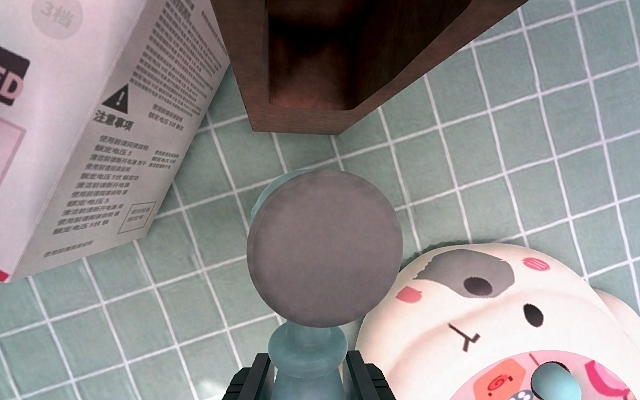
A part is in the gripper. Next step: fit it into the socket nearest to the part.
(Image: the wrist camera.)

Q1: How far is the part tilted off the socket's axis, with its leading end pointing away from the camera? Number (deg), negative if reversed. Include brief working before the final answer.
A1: If it were straight, the part would be seen about 87° from end-on
It's seen about 87° from end-on
Its rear end leans 87 - 87 = 0°
Answer: 0
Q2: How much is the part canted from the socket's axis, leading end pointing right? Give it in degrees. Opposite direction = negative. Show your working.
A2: Leading end at [307, 169]
50 mm back along its center line: [307, 311]
If it were straight, that would be at [307, 312]
The difference has a component of 0.3 px right
At about 2.83 px/mm, that's 0.3 / 2.83 = 0.1 mm
Its rear end leans asin(0.1 / 50) = 0° that way
Answer: 0
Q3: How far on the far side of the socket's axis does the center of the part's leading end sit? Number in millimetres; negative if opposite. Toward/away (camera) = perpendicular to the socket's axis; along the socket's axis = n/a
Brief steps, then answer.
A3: Leading end at [307, 169], socket at [330, 72]
Gap along the axis ≈ 29.7 mm
Pushed straight in, it lands at [307, 79]
Its miss has a component of 6.7 px away from the camera
Scale that way ≈ 1.35 px/mm
Offset = 6.7 / 1.35 = 5.0 mm
Answer: 5.0
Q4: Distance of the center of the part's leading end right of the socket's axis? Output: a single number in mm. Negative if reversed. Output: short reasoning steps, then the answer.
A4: Leading end at [307, 169], socket at [330, 72]
Gap along the axis ≈ 29.7 mm
Pushed straight in, it lands at [307, 79]
Its miss has a component of 22.9 px left
Scale that way ≈ 3.11 px/mm
Offset = 22.9 / 3.11 = 7.4 mm
Answer: -7.4
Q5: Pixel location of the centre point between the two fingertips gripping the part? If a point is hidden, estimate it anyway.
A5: [308, 384]
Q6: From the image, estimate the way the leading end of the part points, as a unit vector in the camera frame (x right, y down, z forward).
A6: [0.01, -1.00, -0.08]
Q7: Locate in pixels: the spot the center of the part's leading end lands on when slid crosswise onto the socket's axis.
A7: [330, 168]
